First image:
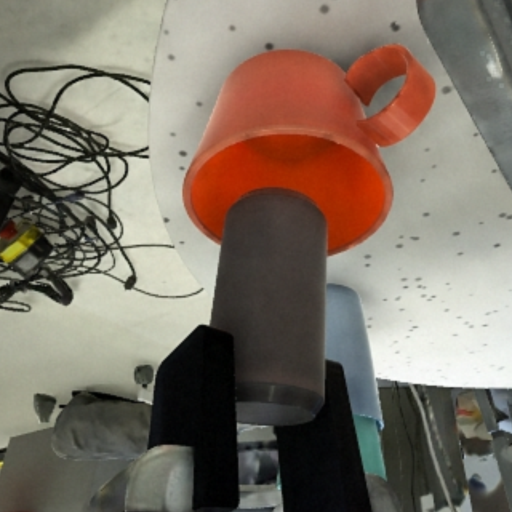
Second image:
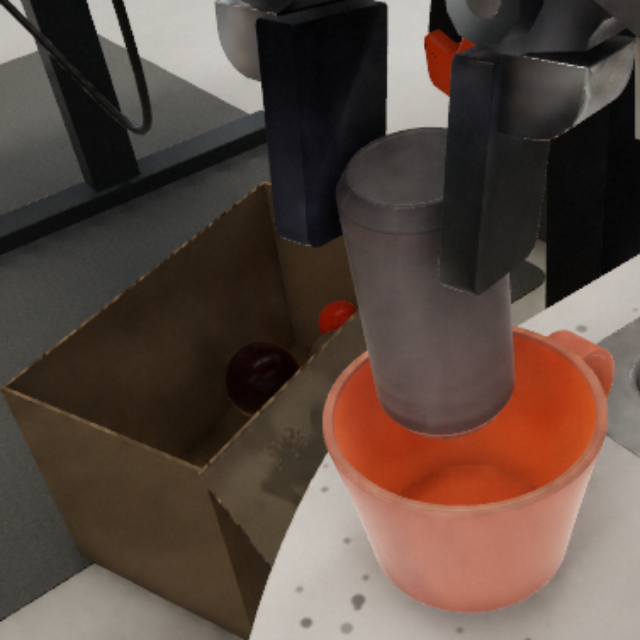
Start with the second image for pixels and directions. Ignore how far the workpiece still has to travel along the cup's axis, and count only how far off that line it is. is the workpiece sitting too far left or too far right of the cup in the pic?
too far left
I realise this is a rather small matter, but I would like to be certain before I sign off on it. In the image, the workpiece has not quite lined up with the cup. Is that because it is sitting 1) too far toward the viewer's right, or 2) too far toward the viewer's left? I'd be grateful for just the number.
2
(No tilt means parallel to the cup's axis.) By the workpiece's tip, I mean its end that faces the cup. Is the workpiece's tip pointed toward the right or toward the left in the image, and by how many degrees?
Toward the right, 3°
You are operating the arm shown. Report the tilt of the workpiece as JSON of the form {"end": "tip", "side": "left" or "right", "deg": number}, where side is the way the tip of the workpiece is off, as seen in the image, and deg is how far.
{"end": "tip", "side": "right", "deg": 3}
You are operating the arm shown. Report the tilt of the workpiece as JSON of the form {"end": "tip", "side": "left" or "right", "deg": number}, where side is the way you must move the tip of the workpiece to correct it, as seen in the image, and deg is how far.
{"end": "tip", "side": "left", "deg": 3}
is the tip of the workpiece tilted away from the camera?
yes
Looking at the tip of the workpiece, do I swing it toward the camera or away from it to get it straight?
Toward
